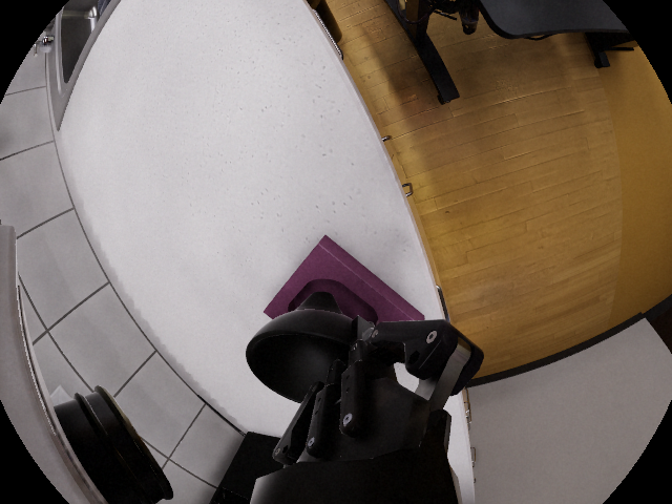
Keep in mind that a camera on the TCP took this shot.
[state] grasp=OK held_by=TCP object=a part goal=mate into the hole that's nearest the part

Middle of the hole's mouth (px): (331, 318)
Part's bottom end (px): (328, 326)
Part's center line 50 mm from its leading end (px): (317, 367)
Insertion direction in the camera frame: [0.25, -0.43, 0.87]
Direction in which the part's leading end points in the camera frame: [0.17, -0.50, 0.85]
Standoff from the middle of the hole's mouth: 0.008 m
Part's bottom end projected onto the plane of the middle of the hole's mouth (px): (330, 321)
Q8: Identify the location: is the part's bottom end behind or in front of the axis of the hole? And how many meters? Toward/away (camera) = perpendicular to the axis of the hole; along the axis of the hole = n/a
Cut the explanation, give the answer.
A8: Behind, 0.003 m
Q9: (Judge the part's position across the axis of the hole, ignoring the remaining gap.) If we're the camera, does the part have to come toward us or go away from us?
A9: toward us
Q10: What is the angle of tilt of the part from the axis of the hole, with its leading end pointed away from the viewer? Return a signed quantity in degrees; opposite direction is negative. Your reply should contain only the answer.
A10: -2.6
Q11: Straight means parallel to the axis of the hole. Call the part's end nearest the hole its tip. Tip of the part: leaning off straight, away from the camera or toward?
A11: Toward
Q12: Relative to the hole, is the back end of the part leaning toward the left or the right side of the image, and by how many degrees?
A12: Toward the right side, 5.6 degrees
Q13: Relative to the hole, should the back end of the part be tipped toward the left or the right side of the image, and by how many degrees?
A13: Toward the left side, 5.6 degrees
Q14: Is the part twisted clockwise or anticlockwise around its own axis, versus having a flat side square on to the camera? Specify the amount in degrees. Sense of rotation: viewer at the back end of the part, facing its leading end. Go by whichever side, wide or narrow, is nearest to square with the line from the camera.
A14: Clockwise, 26.9 deg
